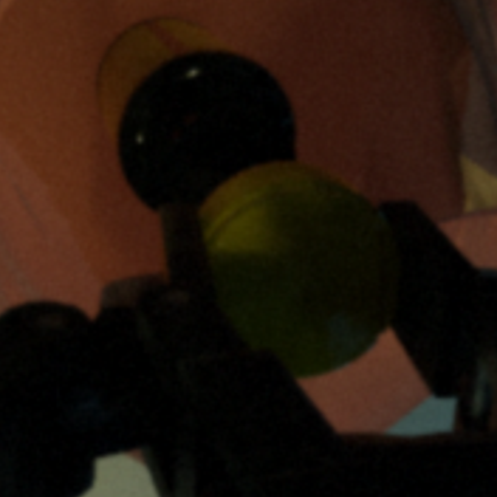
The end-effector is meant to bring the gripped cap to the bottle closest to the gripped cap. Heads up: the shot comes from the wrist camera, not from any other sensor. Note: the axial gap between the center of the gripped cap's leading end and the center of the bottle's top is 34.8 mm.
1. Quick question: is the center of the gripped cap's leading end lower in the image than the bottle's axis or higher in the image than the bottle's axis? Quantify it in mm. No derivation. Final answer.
lower, 7 mm

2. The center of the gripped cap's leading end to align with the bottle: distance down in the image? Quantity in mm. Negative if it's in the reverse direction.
-7

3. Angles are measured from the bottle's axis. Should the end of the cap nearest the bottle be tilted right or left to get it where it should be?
left

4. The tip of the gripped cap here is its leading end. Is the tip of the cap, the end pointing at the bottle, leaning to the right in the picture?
Yes

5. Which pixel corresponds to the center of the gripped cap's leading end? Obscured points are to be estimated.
(282,252)

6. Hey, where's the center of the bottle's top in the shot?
(231,171)

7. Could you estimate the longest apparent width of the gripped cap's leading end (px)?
195 px

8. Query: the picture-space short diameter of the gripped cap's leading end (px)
173 px

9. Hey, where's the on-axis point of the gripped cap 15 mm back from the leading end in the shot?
(298,287)

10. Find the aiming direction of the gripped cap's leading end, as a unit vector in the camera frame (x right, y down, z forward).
[-0.02, -0.33, 0.95]

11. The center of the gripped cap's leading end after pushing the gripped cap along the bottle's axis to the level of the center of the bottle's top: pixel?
(240,197)
